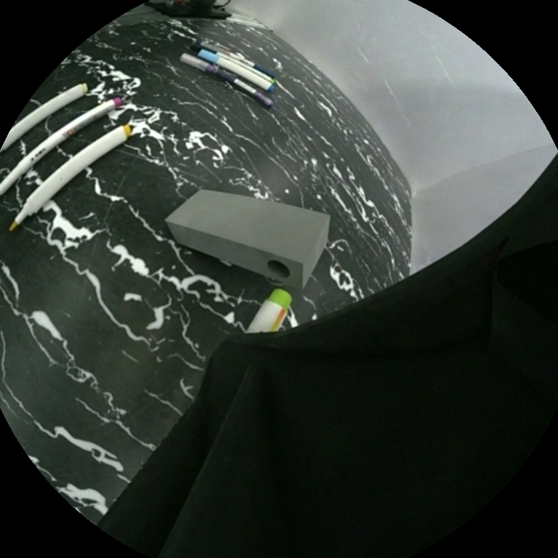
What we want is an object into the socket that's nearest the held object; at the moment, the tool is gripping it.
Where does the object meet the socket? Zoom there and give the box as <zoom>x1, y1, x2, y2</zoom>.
<zoom>250, 250, 350, 350</zoom>
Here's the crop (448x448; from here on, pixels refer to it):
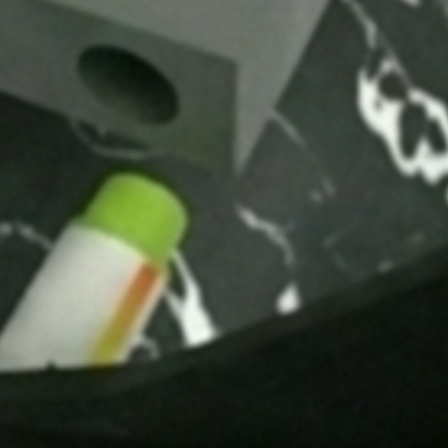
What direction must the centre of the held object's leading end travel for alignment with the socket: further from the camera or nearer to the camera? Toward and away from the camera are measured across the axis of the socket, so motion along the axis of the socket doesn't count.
Nearer
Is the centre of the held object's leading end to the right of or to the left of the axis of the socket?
Right
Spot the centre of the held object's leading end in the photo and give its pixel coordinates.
(147, 201)
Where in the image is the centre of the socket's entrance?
(127, 86)
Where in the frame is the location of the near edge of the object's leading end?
(159, 183)
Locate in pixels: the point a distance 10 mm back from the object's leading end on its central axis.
(100, 284)
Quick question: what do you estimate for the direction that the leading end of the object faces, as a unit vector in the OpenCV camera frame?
[0.45, -0.74, 0.50]
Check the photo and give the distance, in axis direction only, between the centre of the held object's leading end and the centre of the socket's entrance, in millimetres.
9
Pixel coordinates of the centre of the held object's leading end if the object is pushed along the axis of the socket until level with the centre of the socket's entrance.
(188, 130)
